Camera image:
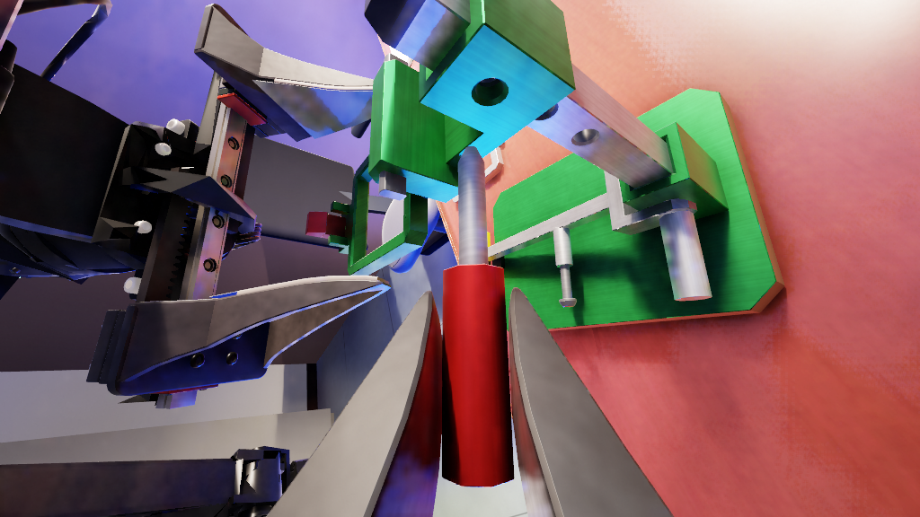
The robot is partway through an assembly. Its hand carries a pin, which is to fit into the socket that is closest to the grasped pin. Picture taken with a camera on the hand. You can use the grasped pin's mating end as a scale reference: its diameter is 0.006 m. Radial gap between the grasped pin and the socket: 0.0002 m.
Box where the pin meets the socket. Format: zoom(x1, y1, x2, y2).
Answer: zoom(340, 10, 630, 300)
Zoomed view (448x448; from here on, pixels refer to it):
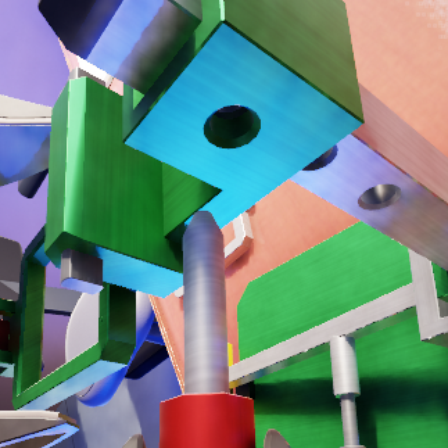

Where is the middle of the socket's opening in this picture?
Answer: (231, 127)

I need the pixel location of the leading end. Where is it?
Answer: (202, 214)

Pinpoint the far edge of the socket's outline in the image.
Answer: (232, 143)

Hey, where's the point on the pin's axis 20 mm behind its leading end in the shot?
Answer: (205, 340)

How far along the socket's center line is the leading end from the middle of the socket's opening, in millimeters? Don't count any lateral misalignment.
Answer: 12.8 mm

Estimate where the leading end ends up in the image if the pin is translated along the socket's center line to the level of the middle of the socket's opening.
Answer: (198, 142)

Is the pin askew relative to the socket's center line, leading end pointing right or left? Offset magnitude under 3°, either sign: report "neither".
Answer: neither

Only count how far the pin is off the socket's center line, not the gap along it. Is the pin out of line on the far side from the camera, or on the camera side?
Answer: On the far side from the camera, 2.5 mm.

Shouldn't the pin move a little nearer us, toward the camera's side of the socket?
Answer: Yes

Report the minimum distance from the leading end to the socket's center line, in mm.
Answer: 5.7
